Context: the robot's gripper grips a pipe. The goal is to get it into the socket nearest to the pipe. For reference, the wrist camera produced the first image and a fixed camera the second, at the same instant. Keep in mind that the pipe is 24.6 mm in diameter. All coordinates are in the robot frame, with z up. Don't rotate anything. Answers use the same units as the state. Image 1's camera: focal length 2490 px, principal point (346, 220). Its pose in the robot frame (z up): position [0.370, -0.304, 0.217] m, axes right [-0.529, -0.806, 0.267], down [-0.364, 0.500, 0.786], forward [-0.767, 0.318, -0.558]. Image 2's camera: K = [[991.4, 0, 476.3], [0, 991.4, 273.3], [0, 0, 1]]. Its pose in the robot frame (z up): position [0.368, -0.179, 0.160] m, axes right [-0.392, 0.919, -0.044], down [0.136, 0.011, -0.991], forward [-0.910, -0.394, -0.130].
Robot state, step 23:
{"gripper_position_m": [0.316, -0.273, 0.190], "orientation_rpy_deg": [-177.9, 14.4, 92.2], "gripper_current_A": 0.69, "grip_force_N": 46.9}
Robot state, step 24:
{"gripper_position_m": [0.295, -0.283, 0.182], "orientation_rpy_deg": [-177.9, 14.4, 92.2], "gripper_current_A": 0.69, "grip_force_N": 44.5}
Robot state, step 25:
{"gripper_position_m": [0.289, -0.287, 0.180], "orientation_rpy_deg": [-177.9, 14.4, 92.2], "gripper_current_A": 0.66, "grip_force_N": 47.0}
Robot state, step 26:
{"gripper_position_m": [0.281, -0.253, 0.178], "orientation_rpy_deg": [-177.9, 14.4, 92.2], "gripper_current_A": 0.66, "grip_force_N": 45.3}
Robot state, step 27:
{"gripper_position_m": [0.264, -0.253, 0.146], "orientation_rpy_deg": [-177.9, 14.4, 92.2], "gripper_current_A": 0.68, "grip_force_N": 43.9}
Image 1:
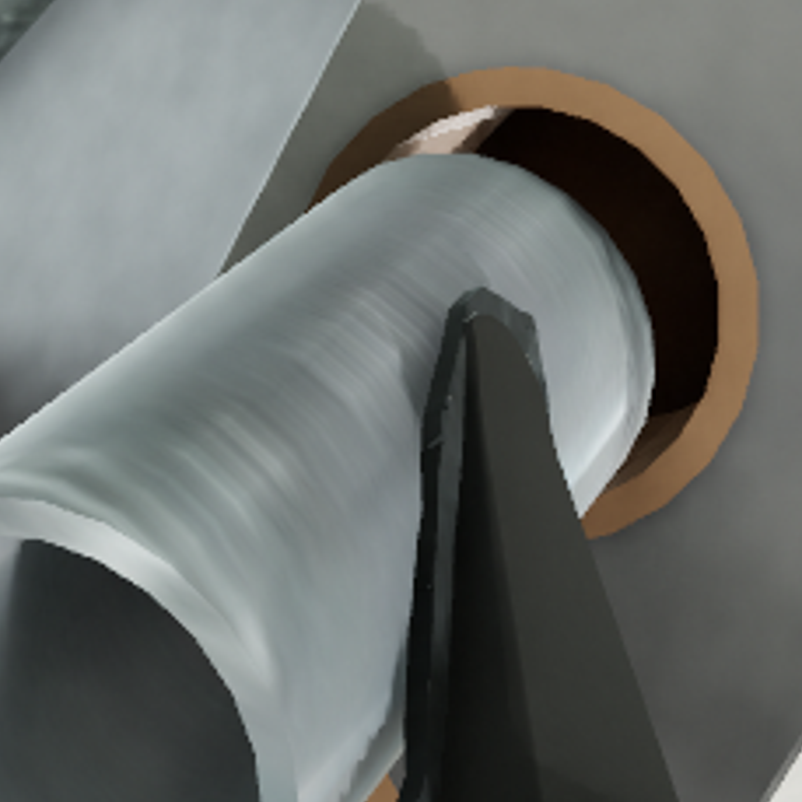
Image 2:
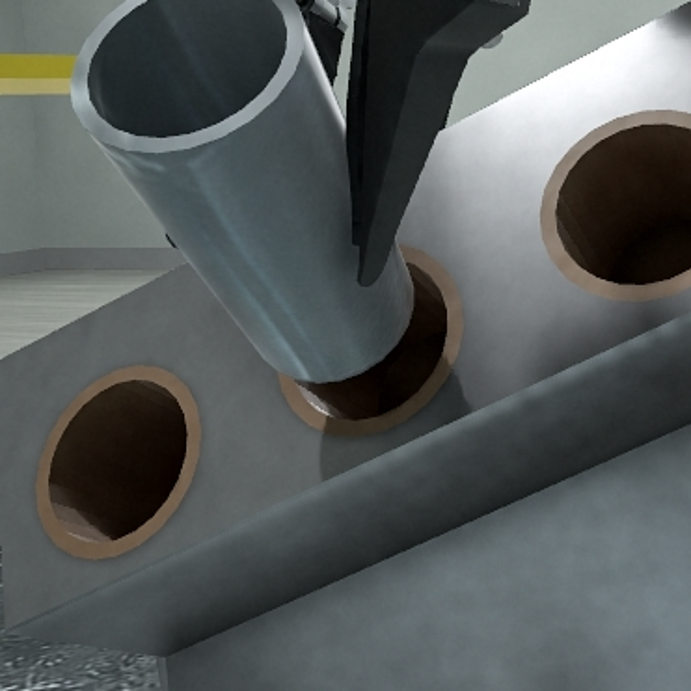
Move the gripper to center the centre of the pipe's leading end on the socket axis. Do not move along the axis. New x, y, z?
[0.264, -0.253, 0.146]
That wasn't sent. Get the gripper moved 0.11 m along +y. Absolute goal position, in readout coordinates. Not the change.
[0.264, -0.143, 0.146]
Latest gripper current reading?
0.68 A
